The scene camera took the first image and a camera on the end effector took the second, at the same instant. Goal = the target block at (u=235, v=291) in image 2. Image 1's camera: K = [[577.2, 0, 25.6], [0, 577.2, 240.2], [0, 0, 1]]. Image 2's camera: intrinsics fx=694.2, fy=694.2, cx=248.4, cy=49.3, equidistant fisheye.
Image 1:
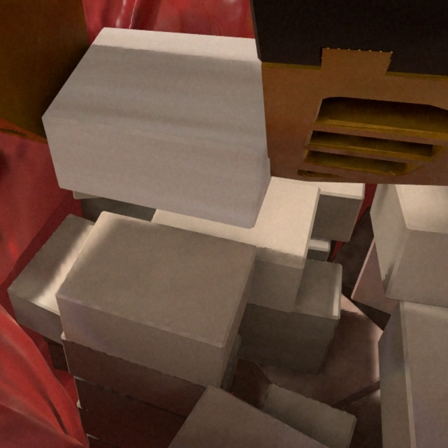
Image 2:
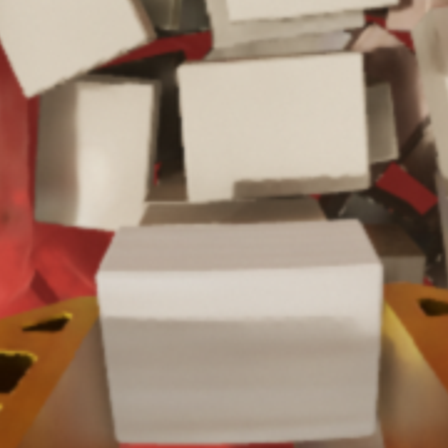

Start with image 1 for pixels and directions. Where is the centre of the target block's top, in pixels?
(155, 269)
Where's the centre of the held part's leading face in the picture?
(173, 157)
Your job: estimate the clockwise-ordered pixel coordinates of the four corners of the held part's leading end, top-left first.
(112, 99), (291, 124), (252, 232), (57, 189)
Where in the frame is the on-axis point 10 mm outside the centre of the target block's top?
(155, 237)
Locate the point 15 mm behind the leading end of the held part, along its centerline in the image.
(170, 91)
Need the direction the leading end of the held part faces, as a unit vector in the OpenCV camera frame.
[0.22, 0.62, 0.75]
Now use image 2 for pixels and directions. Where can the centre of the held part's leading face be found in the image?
(241, 305)
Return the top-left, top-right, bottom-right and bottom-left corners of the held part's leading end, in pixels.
(117, 224), (360, 217), (355, 373), (132, 379)
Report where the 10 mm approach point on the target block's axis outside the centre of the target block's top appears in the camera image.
(235, 312)
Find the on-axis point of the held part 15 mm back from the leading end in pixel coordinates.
(242, 356)
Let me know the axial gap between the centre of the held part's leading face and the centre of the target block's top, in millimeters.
24.7 mm
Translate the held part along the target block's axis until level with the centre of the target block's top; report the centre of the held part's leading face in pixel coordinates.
(238, 254)
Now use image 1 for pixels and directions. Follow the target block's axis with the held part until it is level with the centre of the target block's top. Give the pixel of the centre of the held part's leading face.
(171, 245)
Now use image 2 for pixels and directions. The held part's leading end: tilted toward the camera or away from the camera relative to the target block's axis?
toward
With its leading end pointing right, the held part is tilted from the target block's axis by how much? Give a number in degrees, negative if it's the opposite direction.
1
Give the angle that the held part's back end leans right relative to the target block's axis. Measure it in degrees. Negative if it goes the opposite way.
-1
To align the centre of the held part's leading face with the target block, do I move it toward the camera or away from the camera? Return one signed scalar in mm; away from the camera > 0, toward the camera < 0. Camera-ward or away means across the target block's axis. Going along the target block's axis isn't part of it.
7.5
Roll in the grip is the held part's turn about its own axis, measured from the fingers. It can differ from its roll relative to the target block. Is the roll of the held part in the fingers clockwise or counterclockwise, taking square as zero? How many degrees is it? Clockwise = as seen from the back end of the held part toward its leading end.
clockwise, 1 degree
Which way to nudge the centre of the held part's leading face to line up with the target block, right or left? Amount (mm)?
left, 0.9 mm
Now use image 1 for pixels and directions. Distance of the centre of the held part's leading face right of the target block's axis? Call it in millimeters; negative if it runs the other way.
3.3
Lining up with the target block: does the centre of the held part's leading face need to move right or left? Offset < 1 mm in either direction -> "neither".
left
